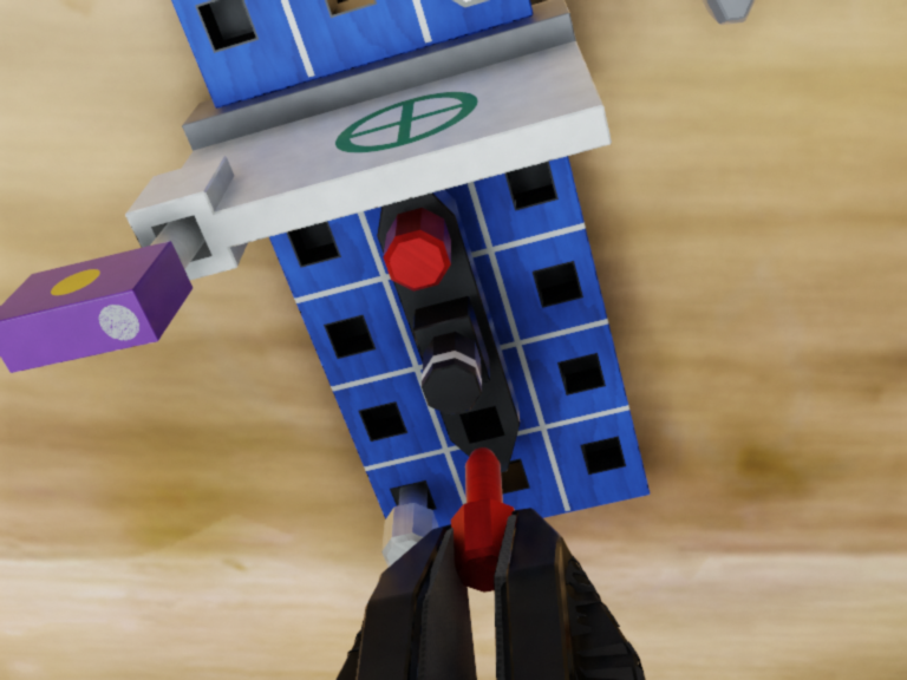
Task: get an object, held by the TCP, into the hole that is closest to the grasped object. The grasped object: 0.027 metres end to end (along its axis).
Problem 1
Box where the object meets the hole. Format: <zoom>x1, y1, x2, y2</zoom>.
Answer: <zoom>350, 280, 750, 680</zoom>
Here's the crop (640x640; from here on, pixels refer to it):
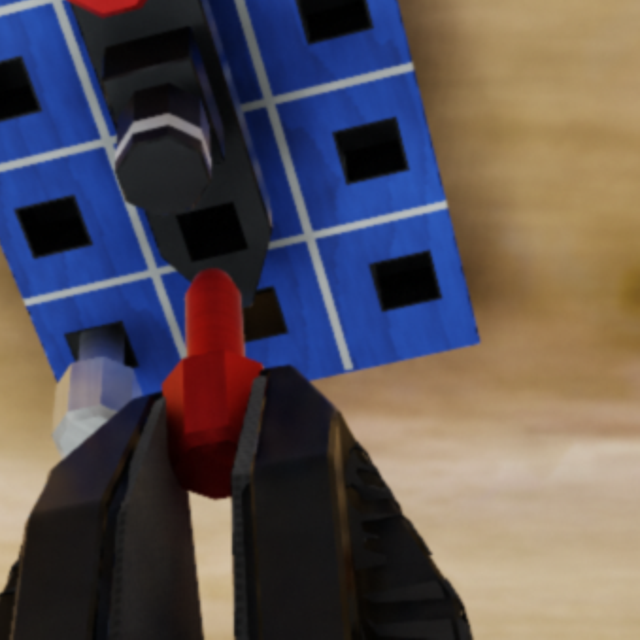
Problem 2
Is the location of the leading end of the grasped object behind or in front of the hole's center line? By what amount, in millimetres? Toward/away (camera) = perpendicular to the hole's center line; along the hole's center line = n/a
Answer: in front, 8.0 mm
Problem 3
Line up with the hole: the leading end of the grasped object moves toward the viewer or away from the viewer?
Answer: away
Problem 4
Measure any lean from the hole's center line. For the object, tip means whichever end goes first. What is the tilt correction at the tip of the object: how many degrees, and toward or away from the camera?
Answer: 9° away from the camera
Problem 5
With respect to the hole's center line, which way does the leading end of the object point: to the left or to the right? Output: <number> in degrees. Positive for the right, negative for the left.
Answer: -1
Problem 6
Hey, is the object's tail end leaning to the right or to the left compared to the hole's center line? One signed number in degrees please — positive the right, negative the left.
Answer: +1
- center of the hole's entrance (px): [212, 232]
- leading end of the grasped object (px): [212, 279]
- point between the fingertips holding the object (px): [217, 395]
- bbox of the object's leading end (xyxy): [189, 263, 234, 295]
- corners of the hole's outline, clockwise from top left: [175, 215], [233, 201], [248, 249], [191, 262]
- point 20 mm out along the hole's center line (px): [215, 328]
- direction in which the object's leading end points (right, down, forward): [-0.01, -0.63, 0.78]
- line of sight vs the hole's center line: 34°
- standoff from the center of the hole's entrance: 21.2 mm
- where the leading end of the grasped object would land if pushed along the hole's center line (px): [208, 179]
